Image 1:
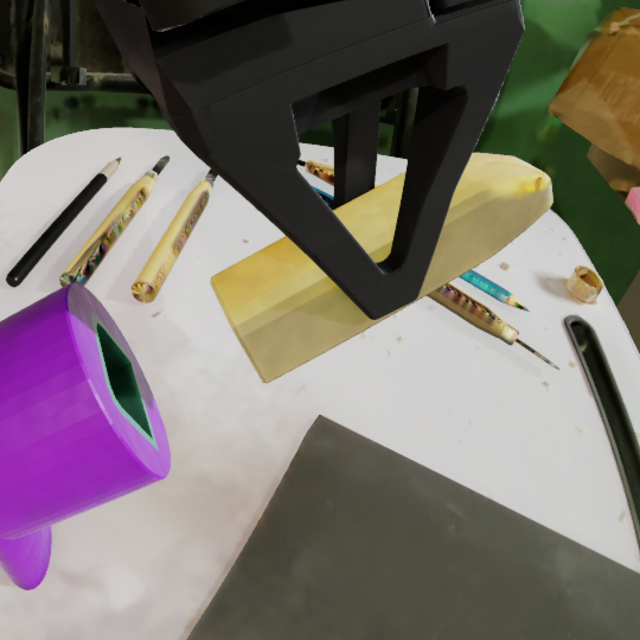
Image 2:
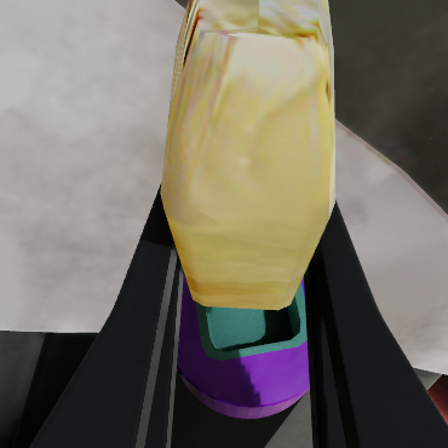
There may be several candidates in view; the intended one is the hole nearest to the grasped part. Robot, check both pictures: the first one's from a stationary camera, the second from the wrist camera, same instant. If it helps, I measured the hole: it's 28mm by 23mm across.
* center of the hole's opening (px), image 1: (123, 378)
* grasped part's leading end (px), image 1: (233, 327)
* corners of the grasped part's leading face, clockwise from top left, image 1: (204, 272), (236, 328), (263, 385), (230, 326)
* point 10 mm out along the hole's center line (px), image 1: (156, 361)
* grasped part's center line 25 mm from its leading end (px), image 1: (316, 282)
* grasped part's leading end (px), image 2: (243, 266)
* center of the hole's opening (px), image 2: (251, 307)
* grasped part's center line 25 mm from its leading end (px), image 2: (244, 240)
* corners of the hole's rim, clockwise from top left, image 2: (201, 279), (288, 264), (304, 337), (212, 354)
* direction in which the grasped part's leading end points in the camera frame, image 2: [0.00, 0.40, 0.92]
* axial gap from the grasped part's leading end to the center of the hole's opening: 31.9 mm
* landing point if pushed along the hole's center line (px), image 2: (241, 296)
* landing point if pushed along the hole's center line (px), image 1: (127, 378)

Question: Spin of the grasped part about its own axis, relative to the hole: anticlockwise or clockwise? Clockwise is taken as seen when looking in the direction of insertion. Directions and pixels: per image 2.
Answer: clockwise

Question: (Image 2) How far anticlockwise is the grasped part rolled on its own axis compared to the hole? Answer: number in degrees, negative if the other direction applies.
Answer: -13

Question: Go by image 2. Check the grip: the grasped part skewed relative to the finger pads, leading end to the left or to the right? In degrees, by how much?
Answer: 0 degrees

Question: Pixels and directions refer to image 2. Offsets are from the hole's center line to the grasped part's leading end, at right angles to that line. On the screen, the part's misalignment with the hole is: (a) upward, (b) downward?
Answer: (a) upward

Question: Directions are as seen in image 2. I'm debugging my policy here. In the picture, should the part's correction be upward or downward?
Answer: Downward

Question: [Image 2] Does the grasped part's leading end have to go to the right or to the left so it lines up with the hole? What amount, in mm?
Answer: 3.1 mm right

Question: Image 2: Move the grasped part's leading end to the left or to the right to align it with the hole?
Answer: right

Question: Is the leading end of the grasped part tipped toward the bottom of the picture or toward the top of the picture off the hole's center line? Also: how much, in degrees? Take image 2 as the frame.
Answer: 3 degrees up

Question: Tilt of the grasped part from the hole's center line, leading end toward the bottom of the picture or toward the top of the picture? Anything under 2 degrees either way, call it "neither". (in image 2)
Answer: up

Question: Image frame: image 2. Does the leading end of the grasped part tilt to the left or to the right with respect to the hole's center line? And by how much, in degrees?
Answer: 0 degrees

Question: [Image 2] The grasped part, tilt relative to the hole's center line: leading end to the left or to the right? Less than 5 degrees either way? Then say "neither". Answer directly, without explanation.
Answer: neither

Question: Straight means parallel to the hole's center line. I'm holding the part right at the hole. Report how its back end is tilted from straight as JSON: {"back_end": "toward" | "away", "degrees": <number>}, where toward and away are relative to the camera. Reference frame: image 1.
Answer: {"back_end": "toward", "degrees": 2}

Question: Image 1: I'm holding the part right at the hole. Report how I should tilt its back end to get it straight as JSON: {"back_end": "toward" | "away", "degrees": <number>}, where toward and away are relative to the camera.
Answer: {"back_end": "away", "degrees": 2}
